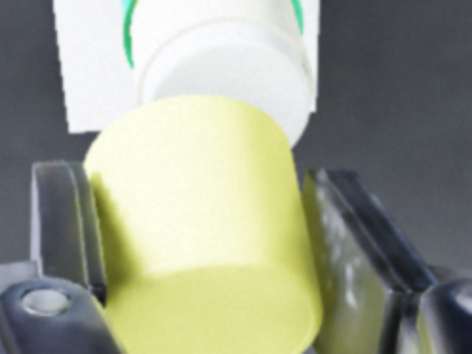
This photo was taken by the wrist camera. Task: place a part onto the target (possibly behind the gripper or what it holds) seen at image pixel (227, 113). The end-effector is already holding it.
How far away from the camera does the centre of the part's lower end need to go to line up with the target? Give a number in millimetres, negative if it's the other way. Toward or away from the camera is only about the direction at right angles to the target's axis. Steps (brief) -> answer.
Leading end at [186, 168], target at [227, 113]
Gap along the axis ≈ 8.2 mm
Pushed straight on, it lands at [182, 137]
Its miss has a component of 16.5 px further from the camera
Scale that way ≈ 5.5 px/mm
Offset = 16.5 / 5.5 = 3.0 mm
Answer: -3.0
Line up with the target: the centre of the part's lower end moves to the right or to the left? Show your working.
Leading end at [186, 168], target at [227, 113]
Gap along the axis ≈ 8.2 mm
Pushed straight on, it lands at [182, 137]
Its miss has a component of 48.5 px to the left
Scale that way ≈ 6.7 px/mm
Offset = 48.5 / 6.7 = 7.2 mm
Answer: right
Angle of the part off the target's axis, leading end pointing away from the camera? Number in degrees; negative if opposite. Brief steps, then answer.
Leading end at [186, 168]
20 mm back along its center line: [201, 276]
If it were straight, that would be at [198, 256]
The difference has a component of 23.3 px further from the camera
At about 5.64 px/mm, that's 23.3 / 5.64 = 4.1 mm
Its back end leans asin(4.1 / 20) = 12° that way, so its leading end points nearer to the camera
Answer: -12
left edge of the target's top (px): [145, 127]
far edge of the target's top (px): [237, 179]
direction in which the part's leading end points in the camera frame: [-0.02, -0.77, 0.64]
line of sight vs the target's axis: 34 deg
